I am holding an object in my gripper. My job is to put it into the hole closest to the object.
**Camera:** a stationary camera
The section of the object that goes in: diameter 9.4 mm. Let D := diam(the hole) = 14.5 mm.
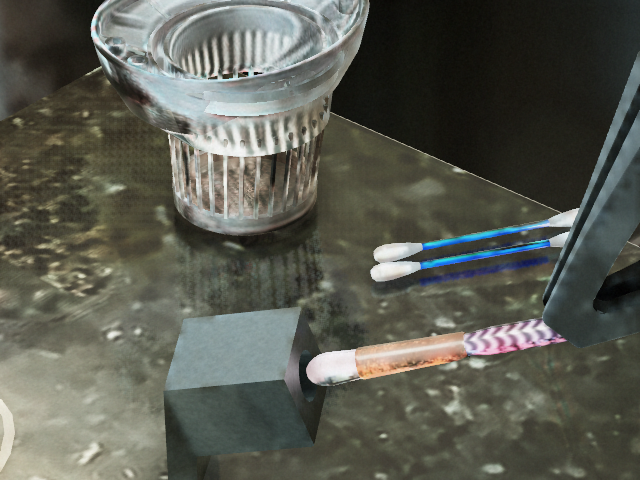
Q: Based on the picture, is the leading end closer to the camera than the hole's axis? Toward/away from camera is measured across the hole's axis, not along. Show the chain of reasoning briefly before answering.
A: Leading end at [306, 373], hole at [307, 375]
Gap along the axis ≈ 0.8 mm
Pushed straight in, it lands at [303, 373]
Its miss has a component of 3.7 px closer to the camera
Scale that way ≈ 1.2 px/mm
Offset = 3.7 / 1.2 = 3.1 mm
Final answer: Yes
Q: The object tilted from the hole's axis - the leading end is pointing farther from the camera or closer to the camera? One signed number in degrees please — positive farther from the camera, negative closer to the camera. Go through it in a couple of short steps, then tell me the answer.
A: Leading end at [306, 373]
50 mm back along its center line: [478, 342]
If it were straight, that would be at [477, 356]
The difference has a component of 3.3 px farther from the camera
At about 1.0 px/mm, that's 3.3 / 1.0 = 3.3 mm
Its rear end leans asin(3.3 / 50) = 4° that way, so its leading end points closer to the camera
Final answer: -4
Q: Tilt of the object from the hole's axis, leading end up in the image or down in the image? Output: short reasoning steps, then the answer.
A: Leading end at [306, 373]
50 mm back along its center line: [478, 342]
If it were straight, that would be at [477, 356]
The difference has a component of 13.6 px up in the image
At about 3.65 px/mm, that's 13.6 / 3.65 = 3.7 mm
Its rear end leans asin(3.7 / 50) = 4° that way, so its leading end points down in the image
Final answer: Down
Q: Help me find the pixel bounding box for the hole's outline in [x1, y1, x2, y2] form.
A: [298, 350, 316, 401]
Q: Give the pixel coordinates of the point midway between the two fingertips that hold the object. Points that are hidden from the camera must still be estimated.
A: [560, 323]
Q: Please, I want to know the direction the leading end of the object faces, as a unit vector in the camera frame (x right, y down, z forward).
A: [-0.95, 0.18, 0.26]
